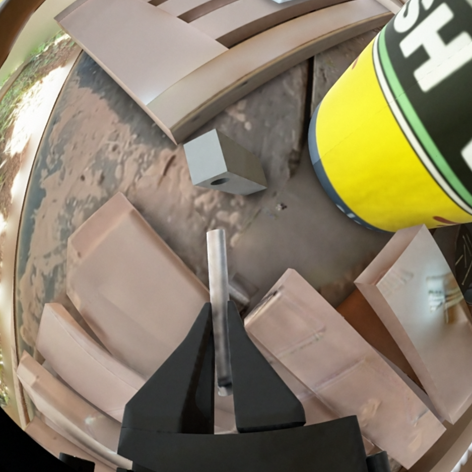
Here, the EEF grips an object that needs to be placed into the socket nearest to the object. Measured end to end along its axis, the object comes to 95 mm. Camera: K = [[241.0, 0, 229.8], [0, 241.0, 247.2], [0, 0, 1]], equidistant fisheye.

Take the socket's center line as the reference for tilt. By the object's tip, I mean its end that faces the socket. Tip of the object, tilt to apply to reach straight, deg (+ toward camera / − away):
12°

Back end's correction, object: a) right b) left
a

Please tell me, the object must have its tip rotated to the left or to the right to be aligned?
To the left.

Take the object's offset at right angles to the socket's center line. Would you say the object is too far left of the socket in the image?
Yes

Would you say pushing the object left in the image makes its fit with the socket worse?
Yes

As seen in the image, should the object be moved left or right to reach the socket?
Right
